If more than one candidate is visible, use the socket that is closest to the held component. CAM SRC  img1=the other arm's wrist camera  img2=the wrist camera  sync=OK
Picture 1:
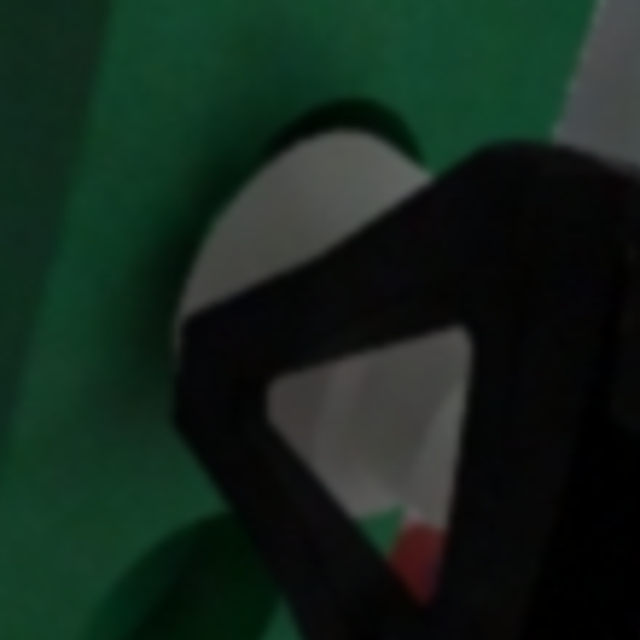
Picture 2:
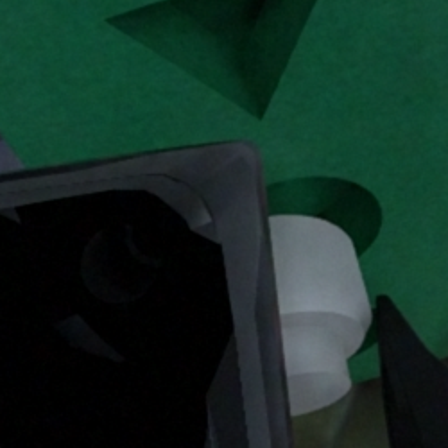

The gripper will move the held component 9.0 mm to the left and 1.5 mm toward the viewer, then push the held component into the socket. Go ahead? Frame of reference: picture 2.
Not yet. That move goes the wrong way. Move the held component 9.0 mm to the right and 1.5 mm toward the viewer. Then push it straight in.
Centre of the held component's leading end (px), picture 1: [299, 291]
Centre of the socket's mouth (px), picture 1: [310, 257]
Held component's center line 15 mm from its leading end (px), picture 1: [380, 354]
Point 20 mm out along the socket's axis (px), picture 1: [417, 336]
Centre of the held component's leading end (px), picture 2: [266, 272]
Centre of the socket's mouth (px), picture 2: [295, 238]
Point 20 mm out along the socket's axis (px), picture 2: [313, 307]
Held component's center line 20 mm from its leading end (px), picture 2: [282, 344]
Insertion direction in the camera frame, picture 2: [-0.19, -0.83, 0.52]
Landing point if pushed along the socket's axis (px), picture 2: [261, 250]
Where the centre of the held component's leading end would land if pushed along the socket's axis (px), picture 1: [264, 266]
